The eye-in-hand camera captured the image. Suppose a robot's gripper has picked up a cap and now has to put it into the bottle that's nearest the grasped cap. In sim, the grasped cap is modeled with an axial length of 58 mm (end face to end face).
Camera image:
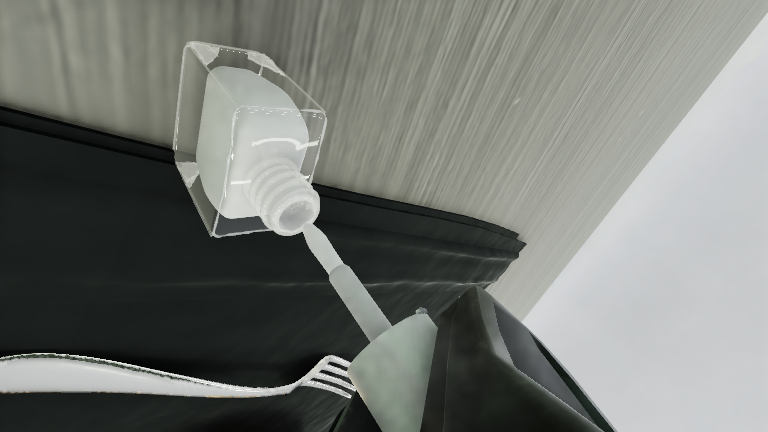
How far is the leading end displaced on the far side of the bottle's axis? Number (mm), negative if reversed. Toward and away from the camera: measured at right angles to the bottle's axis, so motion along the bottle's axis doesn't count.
0.3

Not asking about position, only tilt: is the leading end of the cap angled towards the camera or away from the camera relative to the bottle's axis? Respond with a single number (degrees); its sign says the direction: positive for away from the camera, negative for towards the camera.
-6

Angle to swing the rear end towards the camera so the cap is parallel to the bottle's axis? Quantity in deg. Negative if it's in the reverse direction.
6

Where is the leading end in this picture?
(306, 225)

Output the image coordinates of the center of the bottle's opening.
(297, 216)

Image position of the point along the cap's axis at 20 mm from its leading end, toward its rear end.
(363, 309)

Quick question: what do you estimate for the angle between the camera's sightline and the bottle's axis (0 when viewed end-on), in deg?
50

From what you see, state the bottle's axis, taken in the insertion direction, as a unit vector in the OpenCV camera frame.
[-0.57, -0.62, 0.54]

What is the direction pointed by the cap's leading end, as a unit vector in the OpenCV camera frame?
[-0.57, -0.69, 0.44]

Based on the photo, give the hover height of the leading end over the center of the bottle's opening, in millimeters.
2.9

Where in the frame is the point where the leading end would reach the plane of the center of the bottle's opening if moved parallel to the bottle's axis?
(299, 216)

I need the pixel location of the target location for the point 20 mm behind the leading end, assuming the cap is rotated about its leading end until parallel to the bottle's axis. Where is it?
(363, 303)
